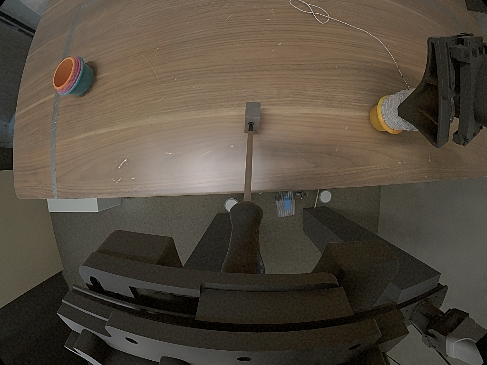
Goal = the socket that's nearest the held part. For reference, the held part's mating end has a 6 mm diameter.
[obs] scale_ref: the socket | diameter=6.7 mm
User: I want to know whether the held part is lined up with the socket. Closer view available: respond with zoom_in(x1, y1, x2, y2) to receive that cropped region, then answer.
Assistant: zoom_in(200, 80, 300, 180)
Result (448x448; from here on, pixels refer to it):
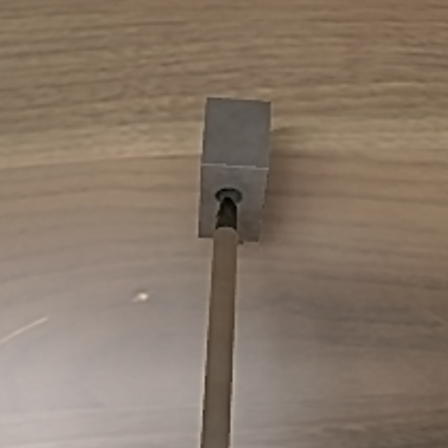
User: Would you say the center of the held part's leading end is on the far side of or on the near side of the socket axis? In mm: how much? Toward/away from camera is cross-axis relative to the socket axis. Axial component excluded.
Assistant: Far side, 0.6 mm
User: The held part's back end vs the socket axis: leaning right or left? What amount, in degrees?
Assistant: 0 degrees
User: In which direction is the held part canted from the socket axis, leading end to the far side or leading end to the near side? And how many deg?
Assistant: Far side, 10 degrees
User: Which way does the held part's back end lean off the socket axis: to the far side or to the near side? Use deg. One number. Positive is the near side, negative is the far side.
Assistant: 10
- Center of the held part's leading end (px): (227, 198)
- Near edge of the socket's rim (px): (229, 188)
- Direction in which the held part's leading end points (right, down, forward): [0.06, -0.85, 0.53]
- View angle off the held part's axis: 42 degrees
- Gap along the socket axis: 0.2 mm
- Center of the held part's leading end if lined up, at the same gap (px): (228, 196)
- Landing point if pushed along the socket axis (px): (227, 197)
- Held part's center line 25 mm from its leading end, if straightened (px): (222, 277)
